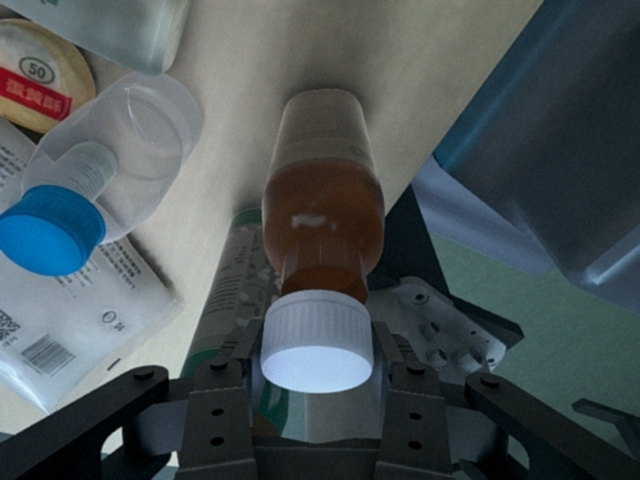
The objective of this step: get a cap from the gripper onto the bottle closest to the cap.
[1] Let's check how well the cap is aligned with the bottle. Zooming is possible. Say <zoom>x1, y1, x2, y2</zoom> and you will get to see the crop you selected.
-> <zoom>240, 180, 430, 370</zoom>
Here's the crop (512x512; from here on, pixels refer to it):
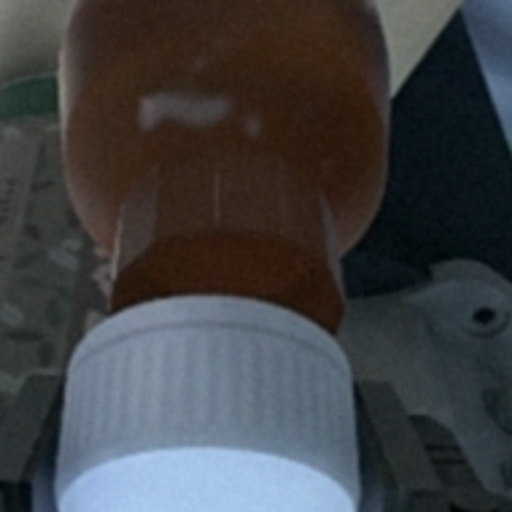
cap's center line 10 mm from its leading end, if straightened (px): [208, 430]
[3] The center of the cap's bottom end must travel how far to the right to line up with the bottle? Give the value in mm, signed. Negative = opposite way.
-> 2.2
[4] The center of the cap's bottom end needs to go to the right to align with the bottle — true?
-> yes
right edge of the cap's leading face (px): [349, 373]
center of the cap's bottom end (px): [209, 371]
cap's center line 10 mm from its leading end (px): [208, 438]
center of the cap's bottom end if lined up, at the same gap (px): [225, 344]
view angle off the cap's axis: 59 degrees
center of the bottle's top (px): [225, 314]
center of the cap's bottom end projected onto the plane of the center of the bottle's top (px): [210, 341]
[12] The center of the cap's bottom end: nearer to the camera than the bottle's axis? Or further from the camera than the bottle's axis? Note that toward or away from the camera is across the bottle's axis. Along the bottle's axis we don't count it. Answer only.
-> further
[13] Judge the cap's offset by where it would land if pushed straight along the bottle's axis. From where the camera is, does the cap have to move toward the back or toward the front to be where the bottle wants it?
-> front
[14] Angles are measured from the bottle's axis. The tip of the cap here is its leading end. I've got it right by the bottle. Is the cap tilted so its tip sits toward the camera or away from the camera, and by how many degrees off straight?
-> Tip toward the camera, 10°
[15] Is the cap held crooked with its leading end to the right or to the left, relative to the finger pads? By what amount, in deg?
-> 0 degrees
